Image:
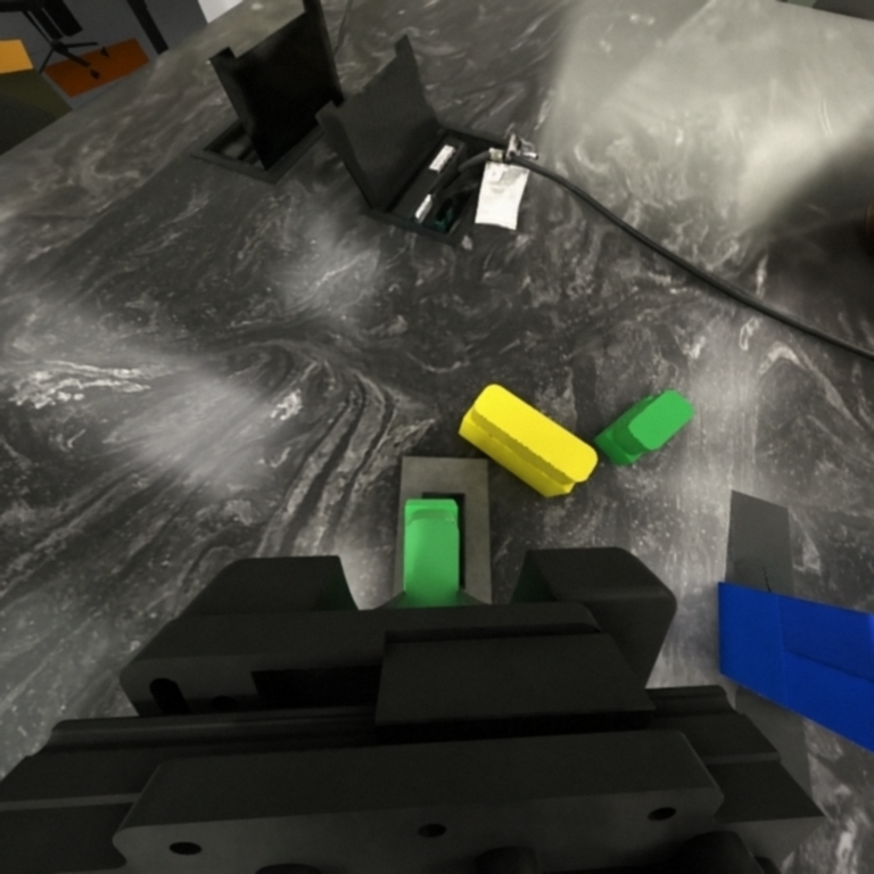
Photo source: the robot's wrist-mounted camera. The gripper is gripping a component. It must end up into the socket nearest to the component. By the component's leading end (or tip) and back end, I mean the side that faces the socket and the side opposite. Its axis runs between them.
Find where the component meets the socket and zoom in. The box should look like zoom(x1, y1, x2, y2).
zoom(310, 430, 540, 660)
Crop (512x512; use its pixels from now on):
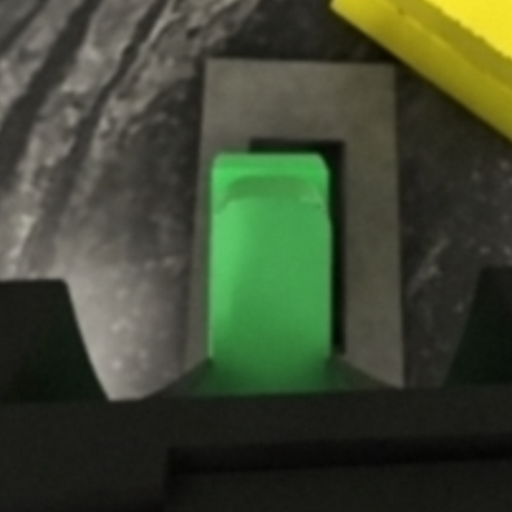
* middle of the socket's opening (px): (294, 241)
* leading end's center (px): (267, 260)
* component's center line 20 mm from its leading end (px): (269, 290)
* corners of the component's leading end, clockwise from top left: (216, 153), (320, 153), (319, 367), (213, 369)
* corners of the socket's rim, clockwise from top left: (247, 137), (345, 140), (346, 356), (237, 353)
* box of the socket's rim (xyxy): [237, 137, 346, 356]
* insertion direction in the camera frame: [-0.03, 0.30, 0.95]

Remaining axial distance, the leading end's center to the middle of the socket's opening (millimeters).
Unclear when looking along the axis: roughly 2 to 24 mm. A side view would settle it.
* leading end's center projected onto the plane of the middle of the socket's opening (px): (267, 255)
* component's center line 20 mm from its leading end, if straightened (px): (268, 268)

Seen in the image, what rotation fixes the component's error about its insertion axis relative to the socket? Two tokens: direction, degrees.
clockwise 2

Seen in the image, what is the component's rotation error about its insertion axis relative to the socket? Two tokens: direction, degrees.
anticlockwise 2

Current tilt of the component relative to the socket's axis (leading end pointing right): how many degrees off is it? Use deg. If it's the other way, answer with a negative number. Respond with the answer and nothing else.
-1

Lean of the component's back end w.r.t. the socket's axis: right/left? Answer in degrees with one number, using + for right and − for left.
1

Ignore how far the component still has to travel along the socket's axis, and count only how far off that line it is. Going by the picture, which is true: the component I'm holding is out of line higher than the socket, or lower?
lower

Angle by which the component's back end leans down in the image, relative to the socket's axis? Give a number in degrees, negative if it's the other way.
16

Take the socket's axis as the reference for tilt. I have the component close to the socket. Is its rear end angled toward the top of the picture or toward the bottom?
Bottom

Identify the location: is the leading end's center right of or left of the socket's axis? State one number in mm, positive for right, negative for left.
-8.9

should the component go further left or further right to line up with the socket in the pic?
further right
